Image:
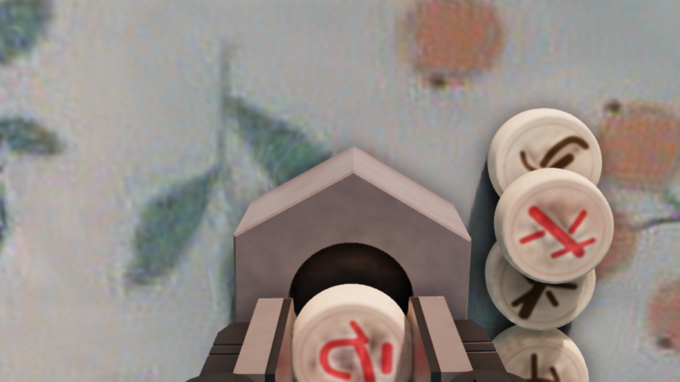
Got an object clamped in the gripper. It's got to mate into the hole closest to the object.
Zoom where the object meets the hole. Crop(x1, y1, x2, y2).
crop(170, 112, 440, 382)
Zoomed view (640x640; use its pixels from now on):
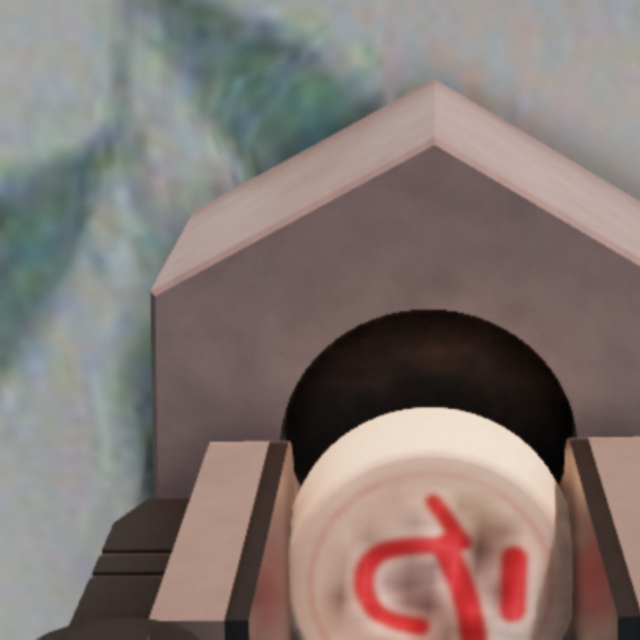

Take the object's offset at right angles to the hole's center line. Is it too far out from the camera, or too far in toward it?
Too far out from the camera, 7 mm.

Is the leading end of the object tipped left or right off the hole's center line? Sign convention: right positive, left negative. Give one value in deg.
0

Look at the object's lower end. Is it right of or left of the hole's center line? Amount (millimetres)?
0 mm

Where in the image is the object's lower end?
(429, 535)

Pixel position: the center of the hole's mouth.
(428, 452)

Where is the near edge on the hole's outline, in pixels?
(429, 309)

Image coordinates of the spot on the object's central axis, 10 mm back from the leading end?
(430, 585)

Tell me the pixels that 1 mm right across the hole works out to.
11.4

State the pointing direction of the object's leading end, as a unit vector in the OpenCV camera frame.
[0.01, -0.23, 0.97]

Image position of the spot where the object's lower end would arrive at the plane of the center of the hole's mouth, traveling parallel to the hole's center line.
(430, 528)

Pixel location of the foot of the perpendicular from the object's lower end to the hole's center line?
(428, 458)
